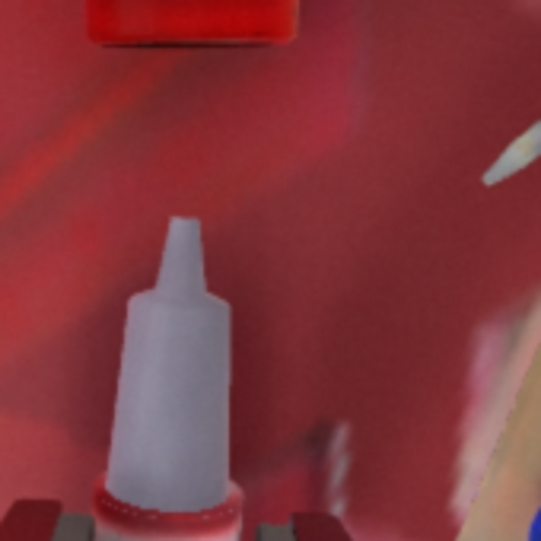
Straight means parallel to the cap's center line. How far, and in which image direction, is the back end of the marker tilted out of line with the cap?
4° to the left
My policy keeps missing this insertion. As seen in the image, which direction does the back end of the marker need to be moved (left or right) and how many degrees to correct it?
Right, 4 degrees
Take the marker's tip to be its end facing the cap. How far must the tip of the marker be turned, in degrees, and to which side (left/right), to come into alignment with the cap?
4 degrees, left
